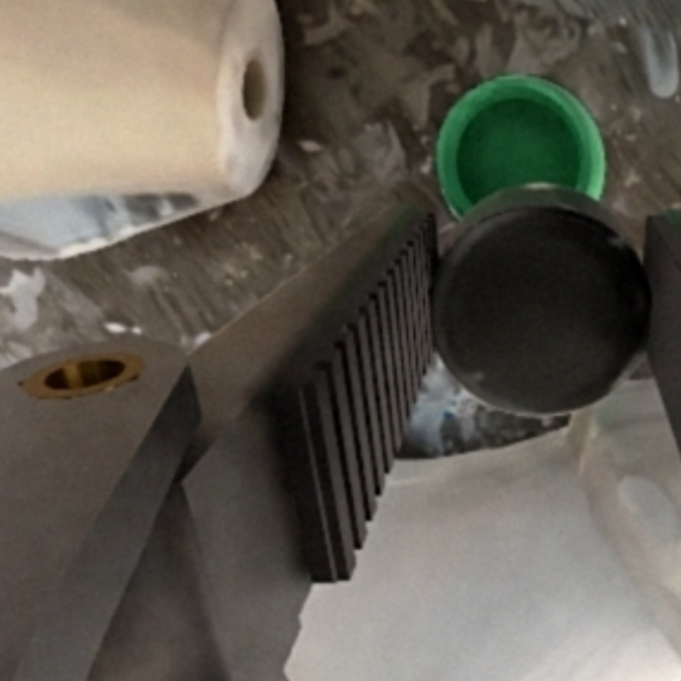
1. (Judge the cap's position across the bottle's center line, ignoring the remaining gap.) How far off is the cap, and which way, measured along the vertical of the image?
20.8 mm toward the bottom
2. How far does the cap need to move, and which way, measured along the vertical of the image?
20.8 mm toward the top
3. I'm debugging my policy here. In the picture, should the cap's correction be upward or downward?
Upward
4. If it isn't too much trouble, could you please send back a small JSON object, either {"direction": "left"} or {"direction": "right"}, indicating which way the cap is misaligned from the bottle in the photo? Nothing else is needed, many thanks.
{"direction": "right"}
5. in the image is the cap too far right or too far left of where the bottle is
too far right
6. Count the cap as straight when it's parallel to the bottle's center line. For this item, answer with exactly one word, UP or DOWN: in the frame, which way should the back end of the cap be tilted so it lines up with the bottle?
UP
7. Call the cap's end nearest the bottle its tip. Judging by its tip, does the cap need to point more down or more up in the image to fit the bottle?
down
